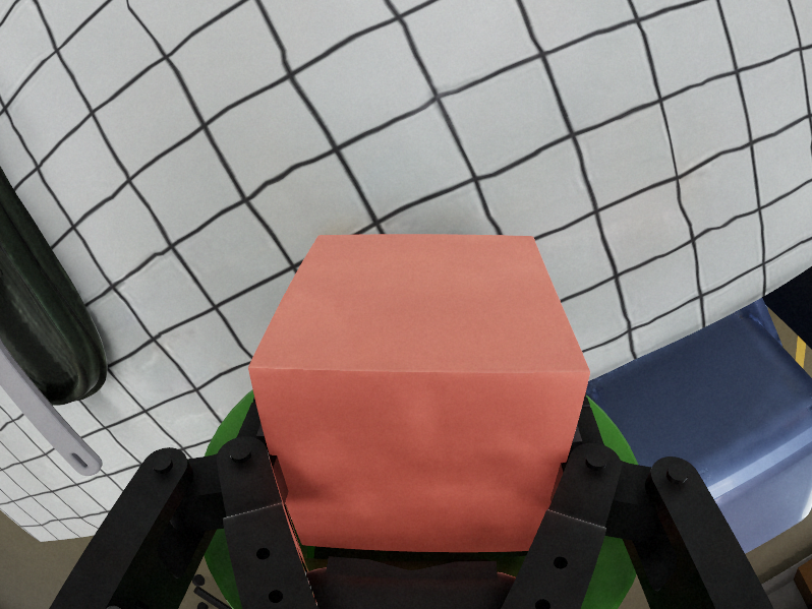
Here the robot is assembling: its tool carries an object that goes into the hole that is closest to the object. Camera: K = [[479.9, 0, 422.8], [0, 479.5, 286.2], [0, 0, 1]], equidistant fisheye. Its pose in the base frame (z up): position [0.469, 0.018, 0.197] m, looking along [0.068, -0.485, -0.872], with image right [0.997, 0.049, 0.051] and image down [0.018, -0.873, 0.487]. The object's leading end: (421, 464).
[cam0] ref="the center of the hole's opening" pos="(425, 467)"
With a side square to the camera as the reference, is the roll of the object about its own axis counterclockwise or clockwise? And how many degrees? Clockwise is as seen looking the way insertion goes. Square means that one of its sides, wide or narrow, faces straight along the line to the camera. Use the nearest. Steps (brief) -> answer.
Across its leading end, its midline runs from (321, 460) to (523, 464)
Square to the camera, that would run from (321, 463) to (522, 460)
So it's rolled about 3° clockwise
Answer: 3° clockwise
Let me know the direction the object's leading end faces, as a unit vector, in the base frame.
[0.06, -1.00, 0.01]
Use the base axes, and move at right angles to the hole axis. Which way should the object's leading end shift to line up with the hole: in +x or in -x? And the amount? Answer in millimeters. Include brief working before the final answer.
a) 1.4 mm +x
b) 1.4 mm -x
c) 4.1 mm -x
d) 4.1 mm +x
Move right ≈ 1.3 mm, along [0.99, 0.00, 0.11]
Move away from the camera ≈ 1.0 mm, along [0.11, 0.00, -0.99]
x: 1.3 × 0.99 + 1.0 × 0.11 = 1.4 mm
Answer: a
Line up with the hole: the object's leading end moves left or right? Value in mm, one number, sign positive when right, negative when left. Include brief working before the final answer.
Leading end at (421, 464), hole at (425, 467)
Gap along the axis ≈ 2.1 mm
Pushed straight in, it lands at (421, 468)
Its miss has a component of 3.9 px left
Scale that way ≈ 2.94 px/mm
Offset = 3.9 / 2.94 = 1.3 mm
Answer: 1.3
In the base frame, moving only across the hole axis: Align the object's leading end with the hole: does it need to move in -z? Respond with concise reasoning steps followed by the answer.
Move right ≈ 1.3 mm, along [0.99, 0.00, 0.11]
Move away from the camera ≈ 1.0 mm, along [0.11, 0.00, -0.99]
z: 1.3 × 0.11 + 1.0 × -0.99 = -0.8 mm
Answer: Yes
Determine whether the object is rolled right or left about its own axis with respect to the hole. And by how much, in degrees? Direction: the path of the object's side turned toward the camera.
4° left
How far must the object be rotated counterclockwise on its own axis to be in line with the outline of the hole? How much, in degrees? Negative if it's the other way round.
4
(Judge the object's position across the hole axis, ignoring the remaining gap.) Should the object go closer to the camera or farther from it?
Farther
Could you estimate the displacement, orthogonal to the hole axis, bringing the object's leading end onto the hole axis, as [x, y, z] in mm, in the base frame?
[1.4, 0.0, -0.8]
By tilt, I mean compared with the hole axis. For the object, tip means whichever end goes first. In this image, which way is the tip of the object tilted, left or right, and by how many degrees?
Right, 3 degrees
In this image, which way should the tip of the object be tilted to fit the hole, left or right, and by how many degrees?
Left, 3 degrees
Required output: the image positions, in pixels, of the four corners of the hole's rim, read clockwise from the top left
(329, 393), (510, 394), (552, 552), (306, 558)
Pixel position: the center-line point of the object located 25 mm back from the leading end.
(421, 412)
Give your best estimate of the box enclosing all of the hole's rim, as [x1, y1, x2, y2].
[306, 393, 552, 558]
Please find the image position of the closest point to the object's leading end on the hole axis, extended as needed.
(425, 463)
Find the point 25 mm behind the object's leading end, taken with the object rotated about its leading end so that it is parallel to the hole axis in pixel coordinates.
(425, 412)
